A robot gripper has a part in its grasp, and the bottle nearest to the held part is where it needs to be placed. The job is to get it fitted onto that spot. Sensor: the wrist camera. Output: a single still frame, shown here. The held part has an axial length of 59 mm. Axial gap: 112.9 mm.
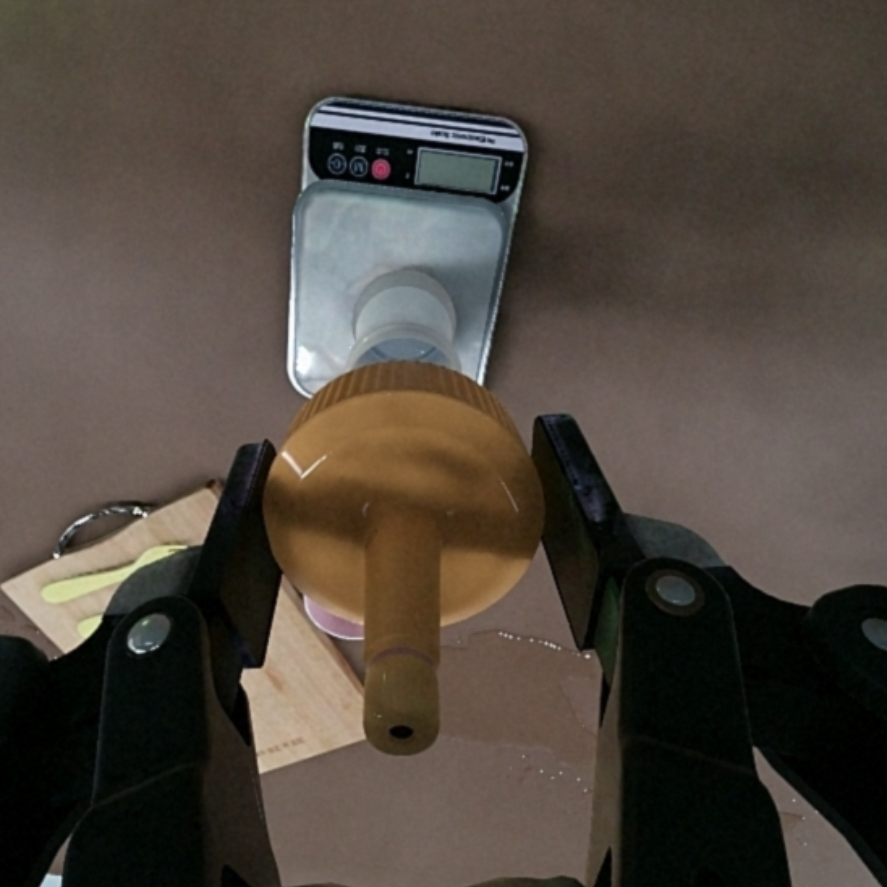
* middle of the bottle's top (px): (403, 383)
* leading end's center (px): (402, 477)
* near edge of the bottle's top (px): (403, 326)
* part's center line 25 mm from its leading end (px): (402, 547)
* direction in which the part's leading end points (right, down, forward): [0.03, -0.38, 0.92]
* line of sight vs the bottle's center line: 18 degrees
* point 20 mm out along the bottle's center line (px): (403, 399)
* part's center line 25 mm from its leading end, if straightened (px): (402, 546)
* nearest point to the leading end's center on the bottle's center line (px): (405, 535)
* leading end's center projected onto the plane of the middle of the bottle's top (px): (402, 350)
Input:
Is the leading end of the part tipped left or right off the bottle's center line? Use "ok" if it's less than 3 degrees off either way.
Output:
ok
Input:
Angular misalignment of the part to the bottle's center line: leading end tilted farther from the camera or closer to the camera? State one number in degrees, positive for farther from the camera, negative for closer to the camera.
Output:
0
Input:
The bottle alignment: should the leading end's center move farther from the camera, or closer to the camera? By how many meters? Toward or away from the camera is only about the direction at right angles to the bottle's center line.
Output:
0.015 m farther
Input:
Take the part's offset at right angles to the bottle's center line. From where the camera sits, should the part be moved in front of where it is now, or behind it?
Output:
behind
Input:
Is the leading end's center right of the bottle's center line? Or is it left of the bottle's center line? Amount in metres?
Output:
0.000 m
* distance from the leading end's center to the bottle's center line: 0.015 m
